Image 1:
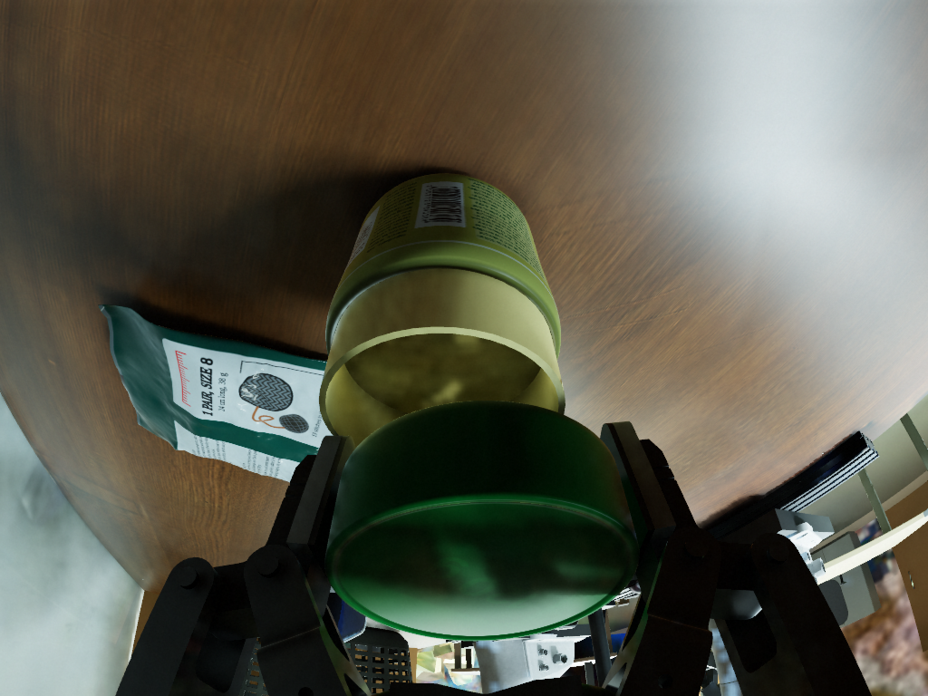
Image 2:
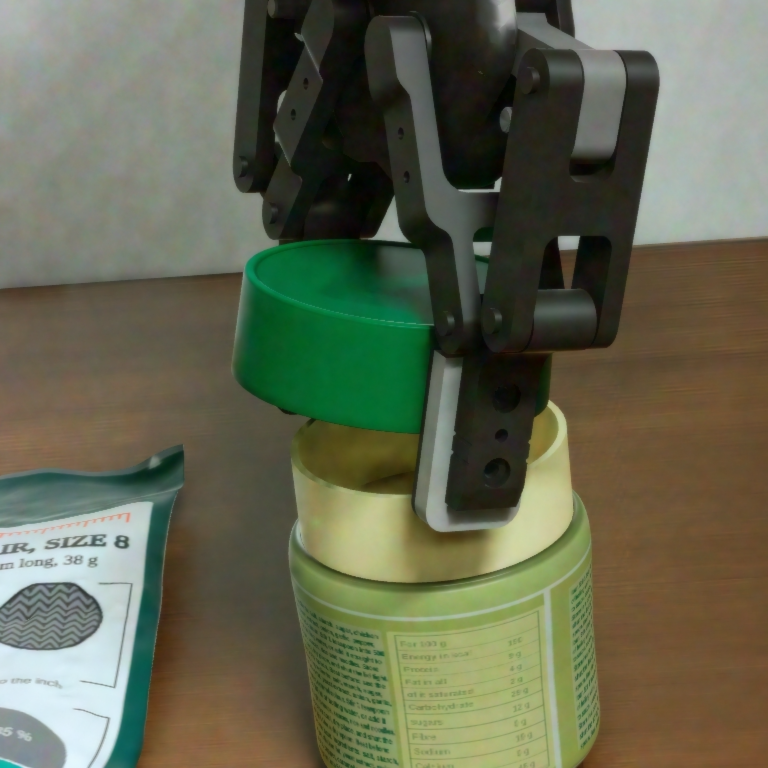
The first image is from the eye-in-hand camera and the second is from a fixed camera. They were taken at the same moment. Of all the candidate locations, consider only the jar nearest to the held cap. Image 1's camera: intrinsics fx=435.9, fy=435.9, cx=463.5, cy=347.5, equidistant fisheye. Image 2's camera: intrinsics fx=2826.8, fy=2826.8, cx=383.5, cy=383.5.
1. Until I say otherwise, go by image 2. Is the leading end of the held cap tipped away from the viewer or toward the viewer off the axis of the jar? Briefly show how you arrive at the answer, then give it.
If it were straight, the held cap would be seen about 67° from end-on
It's seen about 73° from end-on
Its tail end leans 73 - 67 = 6° away from the viewer, so its leading end points toward the viewer
Answer: toward
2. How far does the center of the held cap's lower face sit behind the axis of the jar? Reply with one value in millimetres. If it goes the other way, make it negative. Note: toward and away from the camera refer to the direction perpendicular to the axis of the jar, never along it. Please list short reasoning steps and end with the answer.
Image 2: leading end at (390, 381), jar at (428, 436)
Image 1: leading end at (480, 508), jar at (441, 419)
Let g be the gap along the axis, d the offset away from image 2's camera, and s the offset to the right in image 2
s ≈ -6.9 mm
In image 2 it looks 12.5 mm out along the axis: 0.91 g + 0.42 d = 12.5
In image 1 it looks 9.6 mm across the axis (right is positive): -0.95 d + 0.32 s = 9.6
Solving: g = 19.5 mm, d = -12.4 mm
Answer: -12.4
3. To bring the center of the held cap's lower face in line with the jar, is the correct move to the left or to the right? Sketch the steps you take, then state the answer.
Leading end at (390, 381), jar at (428, 436)
Gap along the axis ≈ 19.5 mm
Pushed straight on, it lands at (399, 463)
Its miss has a component of 31.7 px to the left
Scale that way ≈ 4.56 px/mm
Offset = 31.7 / 4.56 = 7.0 mm
Answer: right
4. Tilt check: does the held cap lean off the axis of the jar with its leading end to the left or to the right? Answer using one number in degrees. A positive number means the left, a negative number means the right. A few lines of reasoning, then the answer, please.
Leading end at (390, 381)
20 mm back along its center line: (399, 292)
If it were straight, that would be at (380, 295)
The difference has a component of 19.2 px to the right
At about 4.72 px/mm, that's 19.2 / 4.72 = 4.1 mm
Its tail end leans asin(4.1 / 20) = 12° that way, so its leading end points to the left
Answer: +12
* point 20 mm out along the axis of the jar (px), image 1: (440, 491)
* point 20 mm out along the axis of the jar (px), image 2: (419, 353)
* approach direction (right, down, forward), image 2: [0.10, 0.91, 0.40]
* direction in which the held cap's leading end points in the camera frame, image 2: [-0.10, 0.95, 0.30]
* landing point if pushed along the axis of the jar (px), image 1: (477, 442)
